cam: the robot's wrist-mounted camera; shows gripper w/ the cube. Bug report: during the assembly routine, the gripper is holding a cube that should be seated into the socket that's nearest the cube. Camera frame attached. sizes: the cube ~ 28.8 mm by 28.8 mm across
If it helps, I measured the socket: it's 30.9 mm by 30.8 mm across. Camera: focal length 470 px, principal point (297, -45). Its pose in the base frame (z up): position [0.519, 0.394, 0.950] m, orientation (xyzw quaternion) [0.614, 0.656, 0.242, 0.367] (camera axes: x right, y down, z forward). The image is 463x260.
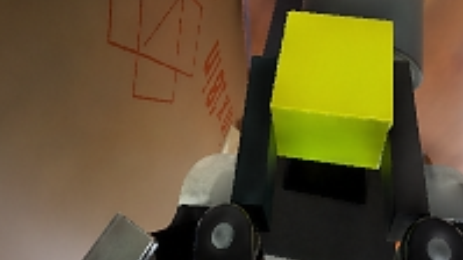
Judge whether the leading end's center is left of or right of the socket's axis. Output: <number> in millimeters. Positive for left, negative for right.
0.2
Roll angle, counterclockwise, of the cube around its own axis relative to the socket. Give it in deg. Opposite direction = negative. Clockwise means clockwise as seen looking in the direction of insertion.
2
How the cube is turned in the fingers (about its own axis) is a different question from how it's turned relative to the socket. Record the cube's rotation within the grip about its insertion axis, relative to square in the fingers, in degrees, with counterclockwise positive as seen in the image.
-5°
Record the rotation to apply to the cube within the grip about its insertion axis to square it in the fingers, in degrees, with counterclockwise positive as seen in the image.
+5°
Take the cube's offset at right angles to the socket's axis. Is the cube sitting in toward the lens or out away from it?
in
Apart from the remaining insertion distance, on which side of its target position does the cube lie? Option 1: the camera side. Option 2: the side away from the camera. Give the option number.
1
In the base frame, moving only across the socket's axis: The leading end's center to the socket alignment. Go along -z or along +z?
-z
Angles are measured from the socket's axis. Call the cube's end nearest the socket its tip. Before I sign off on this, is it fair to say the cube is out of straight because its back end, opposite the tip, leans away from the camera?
Yes
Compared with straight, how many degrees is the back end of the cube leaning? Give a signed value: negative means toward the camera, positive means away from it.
+5°
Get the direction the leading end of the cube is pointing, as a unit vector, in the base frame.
[1.00, 0.01, 0.08]
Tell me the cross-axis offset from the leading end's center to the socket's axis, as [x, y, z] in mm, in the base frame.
[0.0, 0.0, -2.8]
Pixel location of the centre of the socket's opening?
(328, 152)
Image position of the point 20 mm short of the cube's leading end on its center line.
(334, 80)
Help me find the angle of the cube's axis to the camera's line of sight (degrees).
25
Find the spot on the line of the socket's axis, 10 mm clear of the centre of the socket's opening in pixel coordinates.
(329, 144)
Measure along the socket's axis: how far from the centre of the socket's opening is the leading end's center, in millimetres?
Unclear at this size: about 37 to 58 mm. A closer look would settle it.
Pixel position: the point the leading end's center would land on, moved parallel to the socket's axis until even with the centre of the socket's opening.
(327, 160)
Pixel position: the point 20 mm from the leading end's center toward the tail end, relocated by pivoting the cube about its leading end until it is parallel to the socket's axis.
(334, 86)
